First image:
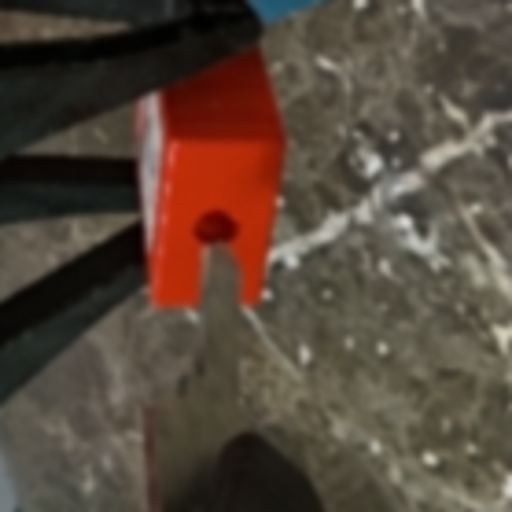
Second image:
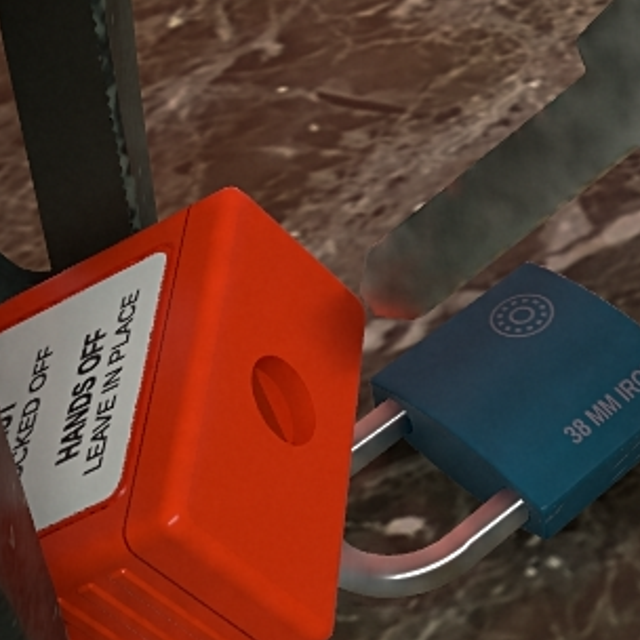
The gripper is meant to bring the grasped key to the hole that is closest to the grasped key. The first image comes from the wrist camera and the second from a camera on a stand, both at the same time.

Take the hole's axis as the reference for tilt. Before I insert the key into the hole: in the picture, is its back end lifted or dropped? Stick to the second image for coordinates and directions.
Lifted

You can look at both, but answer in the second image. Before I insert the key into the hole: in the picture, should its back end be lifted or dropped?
Dropped

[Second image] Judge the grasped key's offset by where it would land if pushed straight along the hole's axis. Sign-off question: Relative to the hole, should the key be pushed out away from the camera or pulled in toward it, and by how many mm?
In toward the camera, 3.6 mm

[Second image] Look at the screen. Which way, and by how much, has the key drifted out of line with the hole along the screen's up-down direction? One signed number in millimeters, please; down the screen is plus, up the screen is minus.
-4.3 mm

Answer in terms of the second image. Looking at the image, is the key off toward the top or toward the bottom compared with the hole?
It's off toward the top of the image.

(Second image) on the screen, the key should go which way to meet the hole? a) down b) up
a

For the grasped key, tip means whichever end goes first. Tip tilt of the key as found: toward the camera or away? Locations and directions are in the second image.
As found, the tip is tilted 3° away from the camera.

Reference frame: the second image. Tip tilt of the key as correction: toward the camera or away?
As correction, the tip should be tilted 3° toward the camera.
